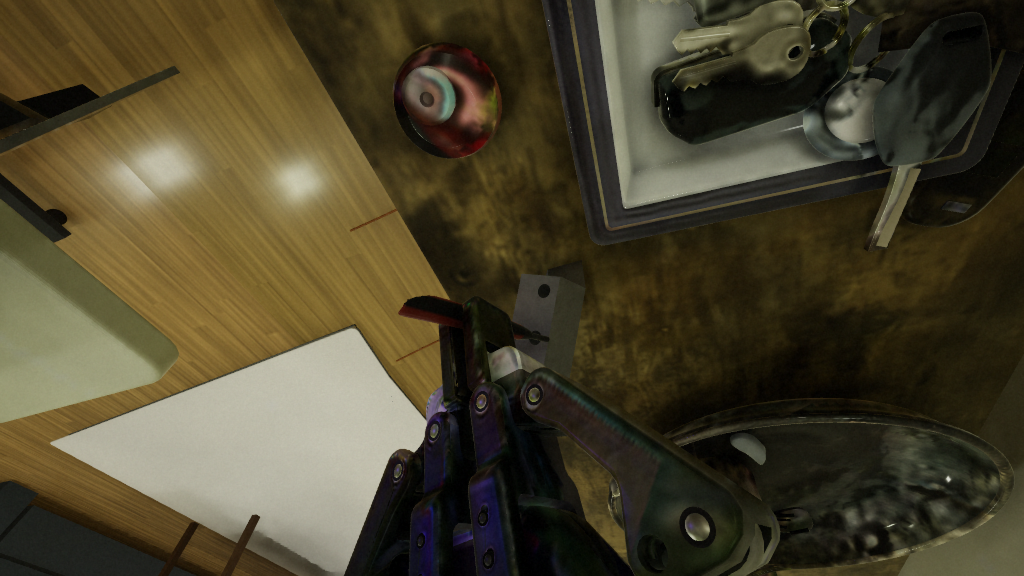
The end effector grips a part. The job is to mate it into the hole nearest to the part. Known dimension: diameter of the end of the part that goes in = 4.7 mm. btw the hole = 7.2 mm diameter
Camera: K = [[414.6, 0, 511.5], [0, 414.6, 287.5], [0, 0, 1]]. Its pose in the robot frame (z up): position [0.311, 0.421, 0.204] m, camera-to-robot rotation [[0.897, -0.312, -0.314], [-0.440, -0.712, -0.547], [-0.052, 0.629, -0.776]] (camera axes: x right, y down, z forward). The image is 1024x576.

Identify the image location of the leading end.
(547, 339)

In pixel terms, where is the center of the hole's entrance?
(535, 337)

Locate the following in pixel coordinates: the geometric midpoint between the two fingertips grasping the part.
(474, 317)

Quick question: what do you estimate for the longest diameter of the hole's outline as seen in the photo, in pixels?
15

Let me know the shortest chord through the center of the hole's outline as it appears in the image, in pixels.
12

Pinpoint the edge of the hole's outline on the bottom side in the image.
(533, 345)

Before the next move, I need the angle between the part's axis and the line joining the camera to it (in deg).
31.7

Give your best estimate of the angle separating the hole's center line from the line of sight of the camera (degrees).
33.6

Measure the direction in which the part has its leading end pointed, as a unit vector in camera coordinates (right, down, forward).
[0.58, 0.22, 0.78]

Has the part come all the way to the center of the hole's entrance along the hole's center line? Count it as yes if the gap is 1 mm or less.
yes

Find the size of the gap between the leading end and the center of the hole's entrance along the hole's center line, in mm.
0

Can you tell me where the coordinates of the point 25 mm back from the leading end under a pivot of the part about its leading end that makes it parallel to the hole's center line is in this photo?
(517, 333)

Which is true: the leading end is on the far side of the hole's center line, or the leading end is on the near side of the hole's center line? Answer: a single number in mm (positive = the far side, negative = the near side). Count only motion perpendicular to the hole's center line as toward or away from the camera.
-7

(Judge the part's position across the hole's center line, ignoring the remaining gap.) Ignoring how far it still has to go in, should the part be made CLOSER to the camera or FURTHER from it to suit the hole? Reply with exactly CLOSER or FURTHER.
FURTHER

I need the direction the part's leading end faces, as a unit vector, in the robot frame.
[0.21, -0.84, -0.50]

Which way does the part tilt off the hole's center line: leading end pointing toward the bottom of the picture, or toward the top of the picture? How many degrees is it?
0.6 degrees down

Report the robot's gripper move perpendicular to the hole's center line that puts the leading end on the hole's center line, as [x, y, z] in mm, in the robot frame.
[-6.3, 0.3, -3.2]

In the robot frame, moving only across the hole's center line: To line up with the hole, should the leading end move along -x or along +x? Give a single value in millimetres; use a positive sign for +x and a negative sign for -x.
-6

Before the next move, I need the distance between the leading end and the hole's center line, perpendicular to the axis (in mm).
7
